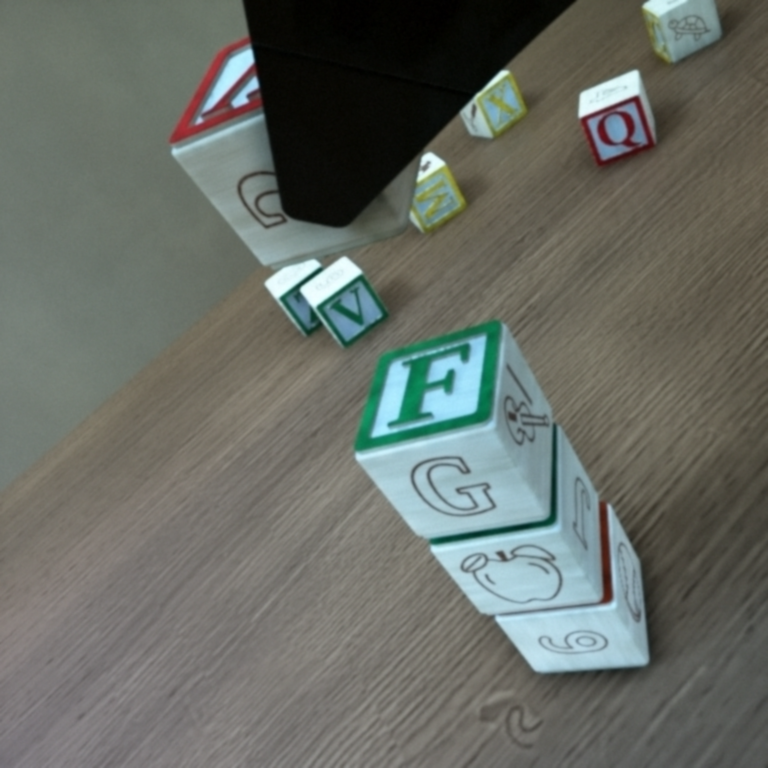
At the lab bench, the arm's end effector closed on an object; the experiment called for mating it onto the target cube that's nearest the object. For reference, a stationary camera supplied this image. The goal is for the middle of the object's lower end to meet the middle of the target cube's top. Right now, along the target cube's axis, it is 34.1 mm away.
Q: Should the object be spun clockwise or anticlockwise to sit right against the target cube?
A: anticlockwise
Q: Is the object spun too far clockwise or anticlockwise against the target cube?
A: clockwise
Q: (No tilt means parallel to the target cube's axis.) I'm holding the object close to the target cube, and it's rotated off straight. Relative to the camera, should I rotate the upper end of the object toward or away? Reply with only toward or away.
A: away
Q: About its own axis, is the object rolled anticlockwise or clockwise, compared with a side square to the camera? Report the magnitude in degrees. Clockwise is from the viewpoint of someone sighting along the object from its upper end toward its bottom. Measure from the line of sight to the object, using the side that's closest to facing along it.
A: 31° clockwise
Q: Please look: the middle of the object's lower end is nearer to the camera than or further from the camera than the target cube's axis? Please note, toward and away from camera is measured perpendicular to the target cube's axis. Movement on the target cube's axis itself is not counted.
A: further
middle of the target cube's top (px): (428, 383)
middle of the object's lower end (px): (350, 201)
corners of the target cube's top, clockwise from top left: (380, 354), (501, 317), (489, 420), (351, 452)
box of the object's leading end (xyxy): [269, 131, 428, 273]
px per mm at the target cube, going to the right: 5.1
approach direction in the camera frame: [0.48, 0.69, 0.54]
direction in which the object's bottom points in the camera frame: [0.46, 0.58, 0.67]
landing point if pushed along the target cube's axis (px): (430, 331)
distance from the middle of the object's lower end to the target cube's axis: 17 mm
